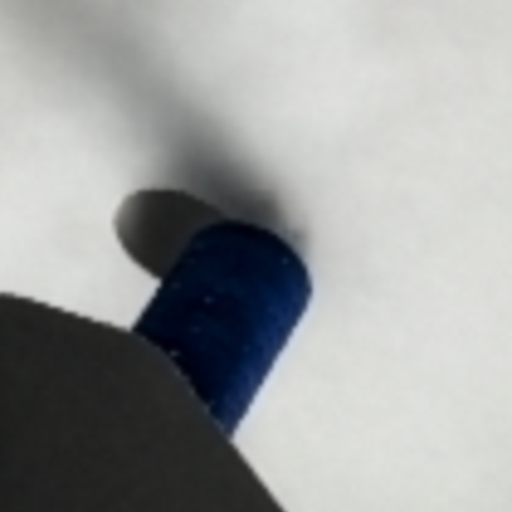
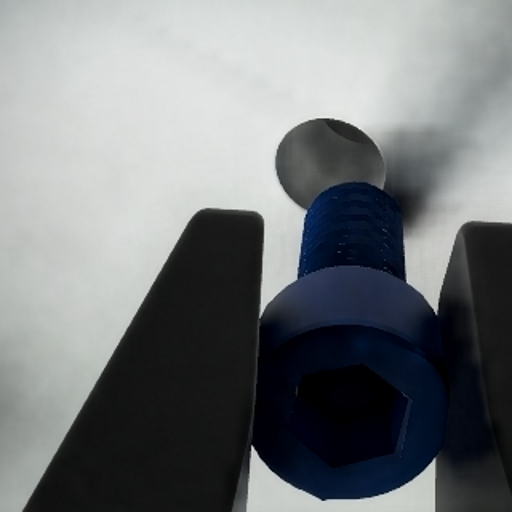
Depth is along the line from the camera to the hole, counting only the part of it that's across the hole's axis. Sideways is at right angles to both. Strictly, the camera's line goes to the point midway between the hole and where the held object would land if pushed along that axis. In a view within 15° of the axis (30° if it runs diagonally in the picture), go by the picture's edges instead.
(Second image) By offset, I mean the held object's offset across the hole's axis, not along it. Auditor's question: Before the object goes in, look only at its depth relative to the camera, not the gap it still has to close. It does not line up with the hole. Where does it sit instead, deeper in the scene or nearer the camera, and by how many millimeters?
Deeper in the scene, 3 mm
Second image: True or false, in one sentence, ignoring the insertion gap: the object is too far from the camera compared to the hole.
True, it is too far from the camera.
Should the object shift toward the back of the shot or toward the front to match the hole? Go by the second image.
Toward the front
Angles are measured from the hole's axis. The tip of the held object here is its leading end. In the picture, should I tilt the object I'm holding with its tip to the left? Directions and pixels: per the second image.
No
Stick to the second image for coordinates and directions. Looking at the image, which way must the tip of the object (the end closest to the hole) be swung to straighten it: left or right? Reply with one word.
right
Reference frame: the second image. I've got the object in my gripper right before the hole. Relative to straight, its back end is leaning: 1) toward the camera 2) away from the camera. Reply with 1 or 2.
1
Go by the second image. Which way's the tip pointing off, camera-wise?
Away from the camera.
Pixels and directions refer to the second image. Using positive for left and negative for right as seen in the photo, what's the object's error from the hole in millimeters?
-4 mm
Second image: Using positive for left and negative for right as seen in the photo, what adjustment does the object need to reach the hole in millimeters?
+4 mm
